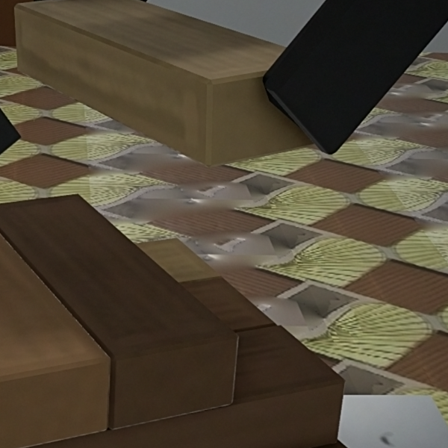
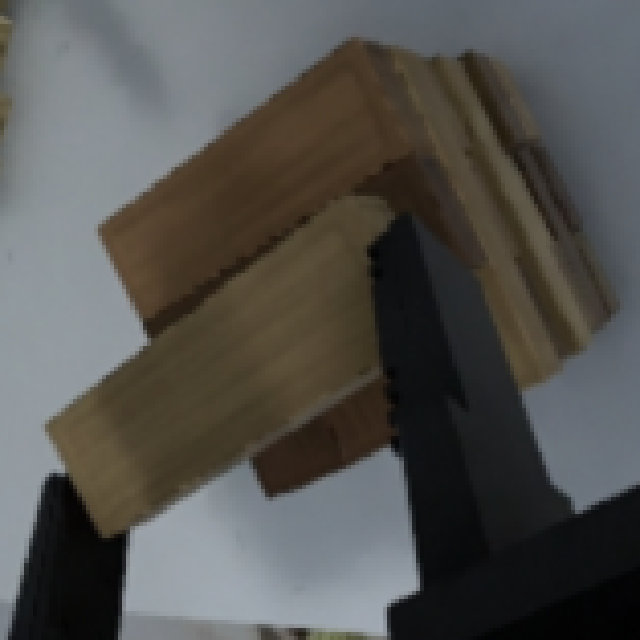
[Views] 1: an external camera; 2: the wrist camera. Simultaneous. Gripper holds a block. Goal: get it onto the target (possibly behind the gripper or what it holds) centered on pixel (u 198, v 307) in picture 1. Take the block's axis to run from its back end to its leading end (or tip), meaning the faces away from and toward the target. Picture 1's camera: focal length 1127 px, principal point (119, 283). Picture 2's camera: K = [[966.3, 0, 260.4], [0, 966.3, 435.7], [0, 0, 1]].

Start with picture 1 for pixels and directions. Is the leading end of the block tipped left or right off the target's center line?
Right

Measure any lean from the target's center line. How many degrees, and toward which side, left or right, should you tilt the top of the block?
2.8 degrees, right

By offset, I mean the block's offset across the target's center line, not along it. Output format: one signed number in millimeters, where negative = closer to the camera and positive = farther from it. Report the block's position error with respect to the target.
-2.7

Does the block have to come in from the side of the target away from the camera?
No

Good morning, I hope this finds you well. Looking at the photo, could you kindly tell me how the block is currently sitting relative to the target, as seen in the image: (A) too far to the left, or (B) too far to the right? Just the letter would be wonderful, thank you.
A

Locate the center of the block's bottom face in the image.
(154, 104)

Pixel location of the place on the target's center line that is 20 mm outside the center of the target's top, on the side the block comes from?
(205, 209)

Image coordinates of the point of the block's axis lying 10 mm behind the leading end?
(154, 47)

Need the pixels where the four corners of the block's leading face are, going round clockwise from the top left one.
(16, 72), (116, 57), (327, 144), (207, 169)

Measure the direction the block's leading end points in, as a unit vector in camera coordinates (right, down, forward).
[0.01, 0.91, 0.42]

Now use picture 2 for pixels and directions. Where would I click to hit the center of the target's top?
(369, 392)

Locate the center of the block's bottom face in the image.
(253, 375)

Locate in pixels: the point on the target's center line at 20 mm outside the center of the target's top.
(324, 413)

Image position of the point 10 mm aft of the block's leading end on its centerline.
(220, 383)

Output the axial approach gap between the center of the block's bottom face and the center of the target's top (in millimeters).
39.8 mm

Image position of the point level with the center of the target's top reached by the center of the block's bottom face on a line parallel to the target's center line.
(355, 341)

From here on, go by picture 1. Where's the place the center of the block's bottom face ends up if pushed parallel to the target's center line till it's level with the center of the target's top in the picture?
(144, 310)

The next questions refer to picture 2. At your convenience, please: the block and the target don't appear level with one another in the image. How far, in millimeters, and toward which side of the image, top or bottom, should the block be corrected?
Toward the bottom, 10.3 mm

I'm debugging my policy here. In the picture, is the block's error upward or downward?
Upward
